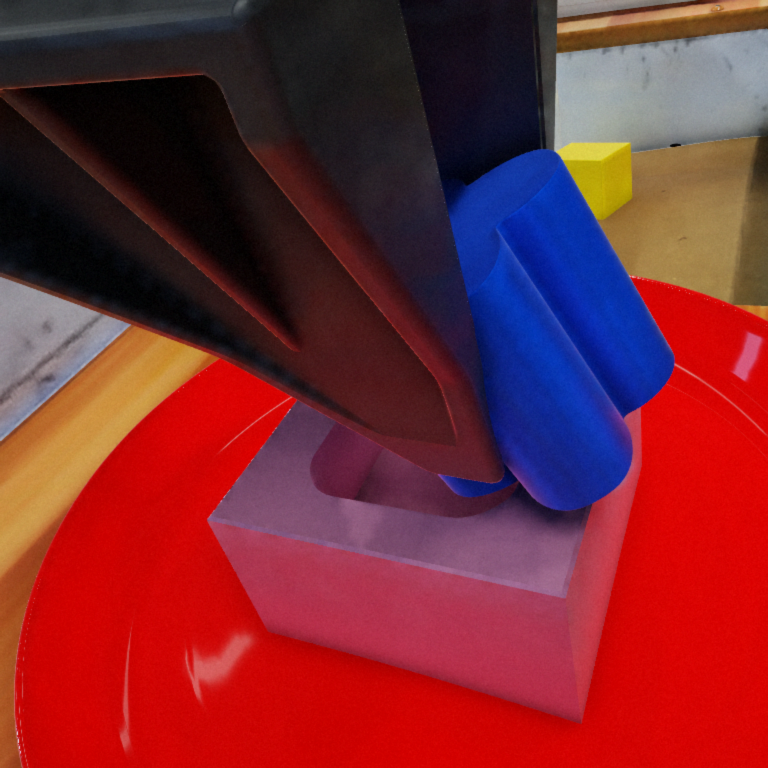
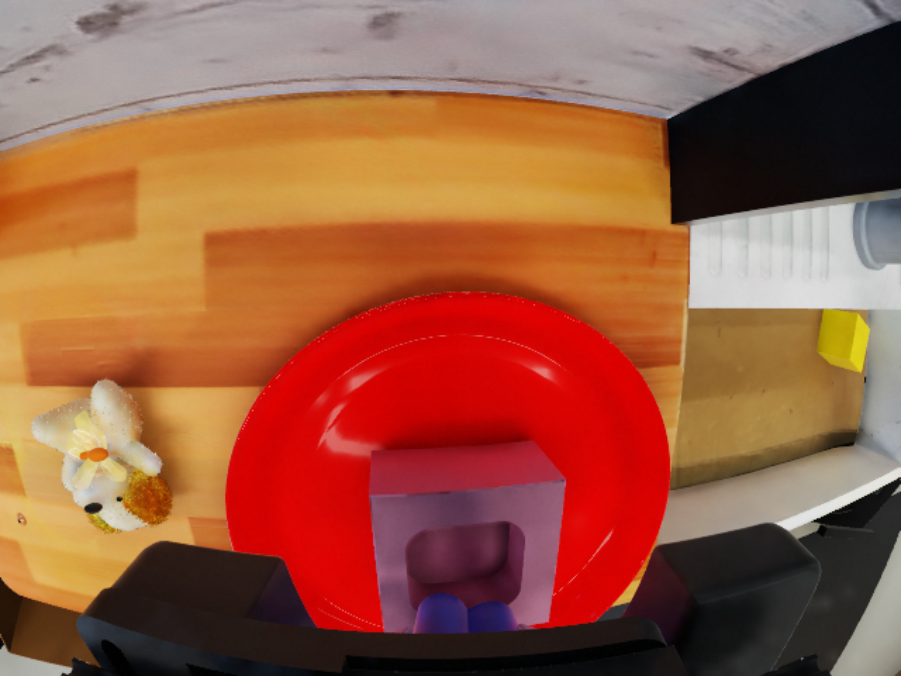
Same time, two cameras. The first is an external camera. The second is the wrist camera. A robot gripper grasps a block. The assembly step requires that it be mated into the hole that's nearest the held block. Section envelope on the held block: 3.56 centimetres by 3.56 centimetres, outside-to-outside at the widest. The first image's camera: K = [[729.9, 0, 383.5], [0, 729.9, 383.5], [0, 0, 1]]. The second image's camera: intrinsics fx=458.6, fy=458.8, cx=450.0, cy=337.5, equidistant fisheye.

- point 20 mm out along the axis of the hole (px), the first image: [409, 345]
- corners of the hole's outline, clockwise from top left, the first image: [379, 357], [561, 371], [501, 527], [290, 488]
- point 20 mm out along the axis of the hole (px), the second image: [477, 609]
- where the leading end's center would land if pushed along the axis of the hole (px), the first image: [559, 456]
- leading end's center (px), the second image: [461, 639]

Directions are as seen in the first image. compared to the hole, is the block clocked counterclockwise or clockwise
clockwise

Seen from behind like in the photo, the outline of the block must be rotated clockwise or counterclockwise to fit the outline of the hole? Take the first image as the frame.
counterclockwise
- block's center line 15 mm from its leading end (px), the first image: [510, 358]
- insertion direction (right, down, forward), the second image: [-0.14, -0.16, 0.98]

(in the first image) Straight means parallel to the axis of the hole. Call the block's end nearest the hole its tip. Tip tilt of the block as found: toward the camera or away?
As found, the tip is tilted 2° toward the camera.

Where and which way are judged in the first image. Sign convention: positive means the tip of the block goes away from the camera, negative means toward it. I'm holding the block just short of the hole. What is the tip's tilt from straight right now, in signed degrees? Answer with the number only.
-2
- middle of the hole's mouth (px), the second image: [466, 572]
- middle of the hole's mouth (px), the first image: [430, 428]
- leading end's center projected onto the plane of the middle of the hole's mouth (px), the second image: [458, 623]
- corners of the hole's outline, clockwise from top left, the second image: [404, 529], [526, 518], [519, 606], [410, 618]
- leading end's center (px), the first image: [555, 418]

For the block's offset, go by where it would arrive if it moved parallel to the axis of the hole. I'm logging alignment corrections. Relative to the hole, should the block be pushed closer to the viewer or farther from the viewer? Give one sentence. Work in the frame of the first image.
It should be pushed farther from the viewer.

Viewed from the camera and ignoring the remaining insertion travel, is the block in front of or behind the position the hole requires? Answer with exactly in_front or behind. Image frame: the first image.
in_front
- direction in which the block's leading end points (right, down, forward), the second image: [0.01, 0.20, 0.98]
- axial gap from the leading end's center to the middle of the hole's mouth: 8.9 mm

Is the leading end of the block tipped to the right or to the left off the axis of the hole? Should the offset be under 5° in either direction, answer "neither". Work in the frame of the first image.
right

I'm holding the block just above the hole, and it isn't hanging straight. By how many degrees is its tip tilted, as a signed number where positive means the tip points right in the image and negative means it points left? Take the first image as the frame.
23°

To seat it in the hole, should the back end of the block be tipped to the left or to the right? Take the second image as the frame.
right

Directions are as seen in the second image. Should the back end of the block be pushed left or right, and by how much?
Right, 4°

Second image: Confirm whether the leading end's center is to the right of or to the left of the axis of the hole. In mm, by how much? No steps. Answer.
7.5 mm left
